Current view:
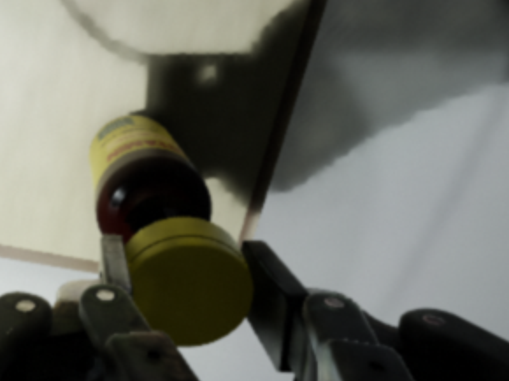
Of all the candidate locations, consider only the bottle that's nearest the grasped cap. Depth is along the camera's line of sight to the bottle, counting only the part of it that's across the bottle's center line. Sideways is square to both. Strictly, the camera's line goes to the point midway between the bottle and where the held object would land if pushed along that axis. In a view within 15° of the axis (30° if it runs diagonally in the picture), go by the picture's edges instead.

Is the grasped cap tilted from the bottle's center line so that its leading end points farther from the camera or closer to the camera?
Closer
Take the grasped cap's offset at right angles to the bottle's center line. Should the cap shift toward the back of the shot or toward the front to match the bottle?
Toward the back
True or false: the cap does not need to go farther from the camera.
False
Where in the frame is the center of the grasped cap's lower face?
(179, 269)
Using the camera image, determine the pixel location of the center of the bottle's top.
(162, 232)
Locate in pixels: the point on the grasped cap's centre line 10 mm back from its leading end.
(184, 289)
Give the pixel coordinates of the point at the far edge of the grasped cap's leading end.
(198, 314)
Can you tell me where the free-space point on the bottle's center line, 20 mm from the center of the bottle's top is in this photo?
(171, 255)
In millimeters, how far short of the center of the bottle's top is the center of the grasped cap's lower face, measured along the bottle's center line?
40.4 mm
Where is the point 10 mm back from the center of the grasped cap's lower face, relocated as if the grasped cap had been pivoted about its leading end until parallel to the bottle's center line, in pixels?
(186, 285)
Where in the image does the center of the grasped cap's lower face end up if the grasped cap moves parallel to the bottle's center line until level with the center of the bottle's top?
(158, 219)
